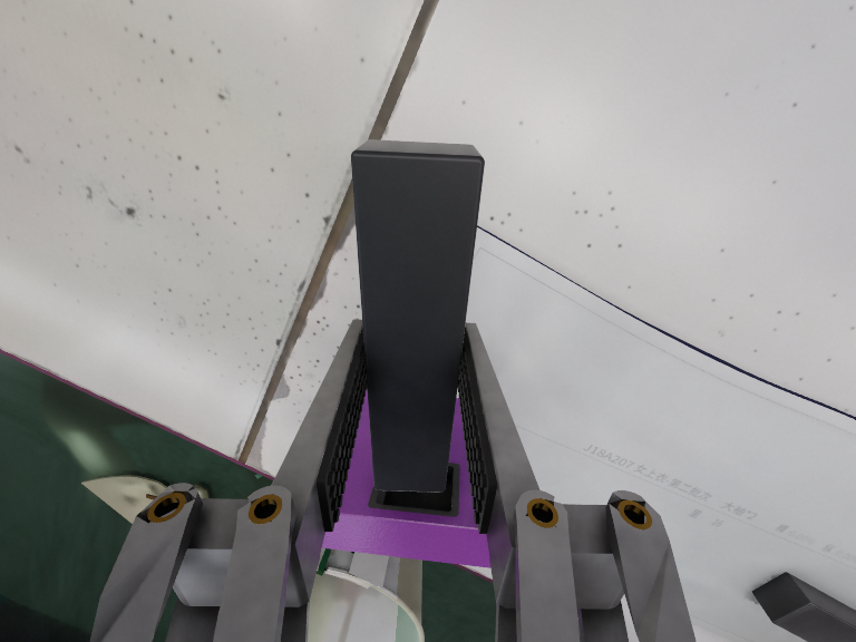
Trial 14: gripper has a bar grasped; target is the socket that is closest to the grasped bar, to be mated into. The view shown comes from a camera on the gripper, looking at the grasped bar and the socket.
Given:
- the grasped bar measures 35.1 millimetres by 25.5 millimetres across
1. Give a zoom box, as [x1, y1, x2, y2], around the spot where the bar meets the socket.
[180, 182, 640, 642]
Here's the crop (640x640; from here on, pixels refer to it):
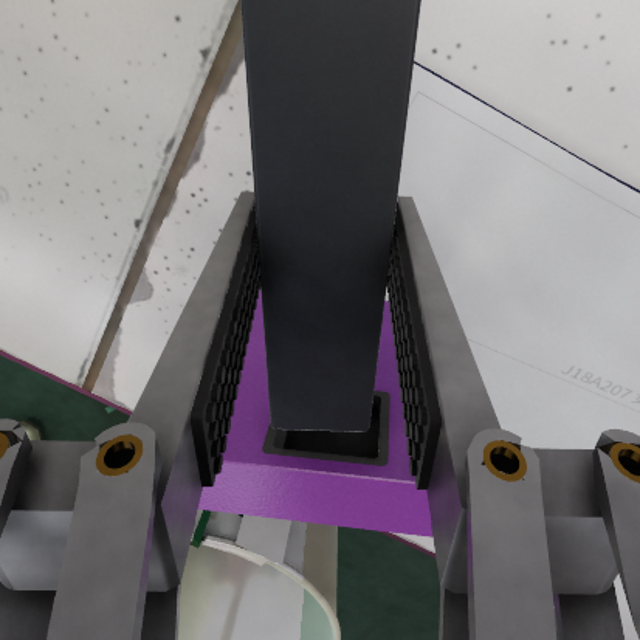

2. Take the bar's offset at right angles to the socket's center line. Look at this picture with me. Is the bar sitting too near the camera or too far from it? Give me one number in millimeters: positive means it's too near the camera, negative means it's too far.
+7.0 mm

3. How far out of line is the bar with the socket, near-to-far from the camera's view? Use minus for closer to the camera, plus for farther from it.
-7.0 mm

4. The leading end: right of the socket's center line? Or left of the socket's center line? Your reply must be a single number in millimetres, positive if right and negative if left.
-3.3

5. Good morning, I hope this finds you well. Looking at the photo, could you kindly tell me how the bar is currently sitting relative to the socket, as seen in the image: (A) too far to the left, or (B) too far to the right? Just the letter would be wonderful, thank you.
A

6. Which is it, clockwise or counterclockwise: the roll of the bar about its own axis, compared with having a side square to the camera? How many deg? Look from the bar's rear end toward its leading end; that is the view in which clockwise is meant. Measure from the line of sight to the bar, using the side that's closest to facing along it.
clockwise, 1°

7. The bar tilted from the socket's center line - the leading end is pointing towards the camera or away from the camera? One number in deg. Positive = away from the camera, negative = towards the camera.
10

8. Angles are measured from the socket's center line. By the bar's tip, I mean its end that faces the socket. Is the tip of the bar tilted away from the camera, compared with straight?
Yes

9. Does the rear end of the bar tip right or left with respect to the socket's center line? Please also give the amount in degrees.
right, 1°

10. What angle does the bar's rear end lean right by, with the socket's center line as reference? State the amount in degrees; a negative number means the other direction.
1

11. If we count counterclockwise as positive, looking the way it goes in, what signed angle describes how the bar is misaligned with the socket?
6°

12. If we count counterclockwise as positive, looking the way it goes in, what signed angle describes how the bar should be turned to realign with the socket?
-6°
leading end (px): [321, 399]
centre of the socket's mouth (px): [330, 420]
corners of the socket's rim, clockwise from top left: [289, 387], [381, 396], [378, 459], [272, 447]
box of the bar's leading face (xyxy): [270, 369, 369, 433]
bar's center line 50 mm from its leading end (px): [324, 304]
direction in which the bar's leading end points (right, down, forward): [-0.04, 0.84, 0.55]
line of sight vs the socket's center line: 42°
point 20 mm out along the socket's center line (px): [330, 381]
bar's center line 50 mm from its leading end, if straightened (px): [321, 286]
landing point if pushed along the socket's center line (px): [321, 435]
